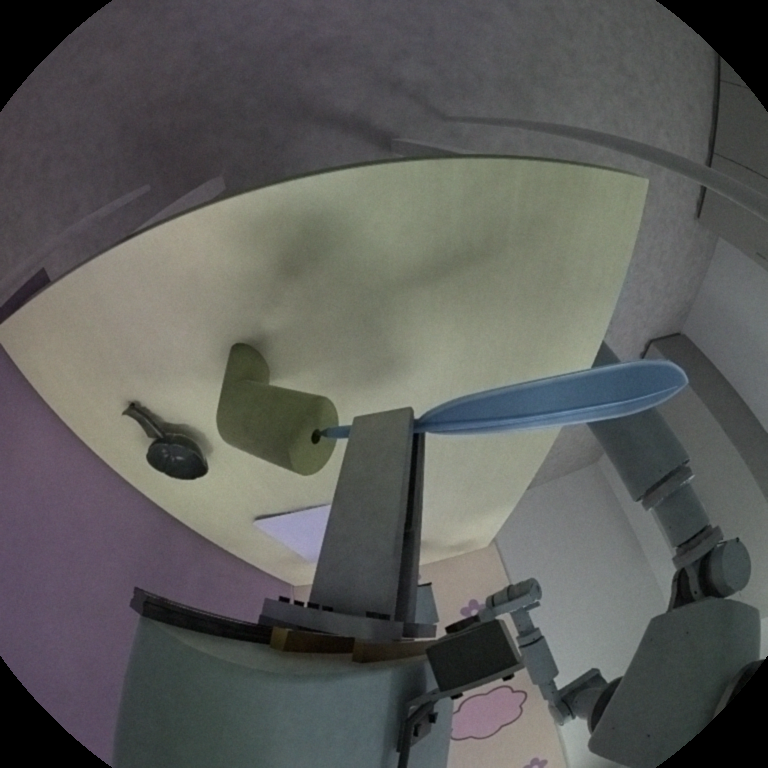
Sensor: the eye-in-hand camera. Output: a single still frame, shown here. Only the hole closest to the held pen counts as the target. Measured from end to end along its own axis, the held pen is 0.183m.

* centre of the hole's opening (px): (316, 436)
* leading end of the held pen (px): (316, 434)
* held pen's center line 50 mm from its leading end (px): (399, 426)
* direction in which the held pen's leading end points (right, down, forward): [-0.88, 0.15, 0.45]
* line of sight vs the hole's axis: 55°
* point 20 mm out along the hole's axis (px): (346, 445)
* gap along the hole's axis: 1.4 mm
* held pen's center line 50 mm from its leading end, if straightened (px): (400, 456)
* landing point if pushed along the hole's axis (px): (314, 433)
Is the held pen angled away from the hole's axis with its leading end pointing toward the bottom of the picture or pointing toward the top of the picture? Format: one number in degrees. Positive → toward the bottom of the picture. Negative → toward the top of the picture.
16
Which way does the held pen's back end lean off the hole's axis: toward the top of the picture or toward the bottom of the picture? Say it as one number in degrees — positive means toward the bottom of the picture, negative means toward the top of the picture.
-16
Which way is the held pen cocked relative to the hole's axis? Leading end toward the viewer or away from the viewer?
away
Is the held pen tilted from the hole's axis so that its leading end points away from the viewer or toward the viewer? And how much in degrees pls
away, 6°
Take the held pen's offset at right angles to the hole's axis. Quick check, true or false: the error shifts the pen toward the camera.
True
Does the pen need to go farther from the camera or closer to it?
Farther from the camera, by 2.1 mm.
